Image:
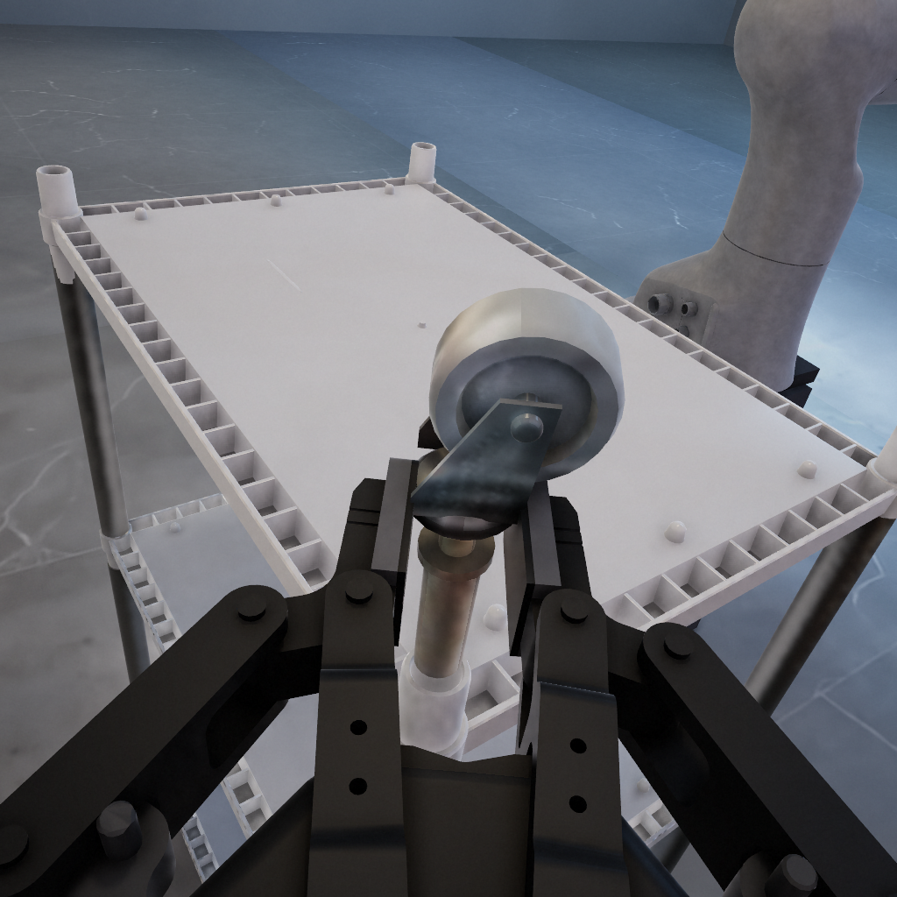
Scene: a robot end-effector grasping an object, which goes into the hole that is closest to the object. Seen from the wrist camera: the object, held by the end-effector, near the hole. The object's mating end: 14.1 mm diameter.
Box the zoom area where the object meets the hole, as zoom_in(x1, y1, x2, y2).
zoom_in(340, 510, 530, 700)
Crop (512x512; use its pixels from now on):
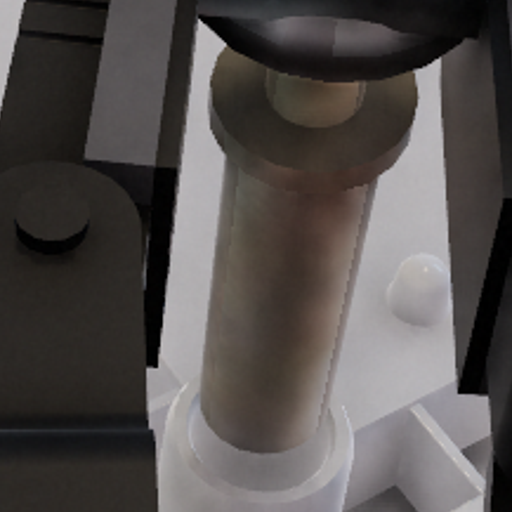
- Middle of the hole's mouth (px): (261, 427)
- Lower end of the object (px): (262, 411)
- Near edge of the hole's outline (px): (250, 487)
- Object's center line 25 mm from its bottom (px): (294, 271)
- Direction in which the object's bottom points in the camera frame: [-0.13, 0.73, 0.67]
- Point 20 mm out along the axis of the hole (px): (285, 302)
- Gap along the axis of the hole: 2.2 mm
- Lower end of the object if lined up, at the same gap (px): (264, 414)
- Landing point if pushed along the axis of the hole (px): (259, 424)
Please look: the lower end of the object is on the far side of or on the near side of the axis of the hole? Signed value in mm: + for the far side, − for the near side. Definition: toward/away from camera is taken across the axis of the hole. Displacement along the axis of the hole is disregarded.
0.4
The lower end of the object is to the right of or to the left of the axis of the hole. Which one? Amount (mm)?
0.2 mm left
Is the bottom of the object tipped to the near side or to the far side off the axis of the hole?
Far side
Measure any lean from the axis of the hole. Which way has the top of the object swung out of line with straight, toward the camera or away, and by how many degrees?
Toward the camera, 6°
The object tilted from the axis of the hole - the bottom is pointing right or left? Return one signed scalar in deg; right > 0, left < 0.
-1
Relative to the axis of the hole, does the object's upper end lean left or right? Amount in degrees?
1 degree right
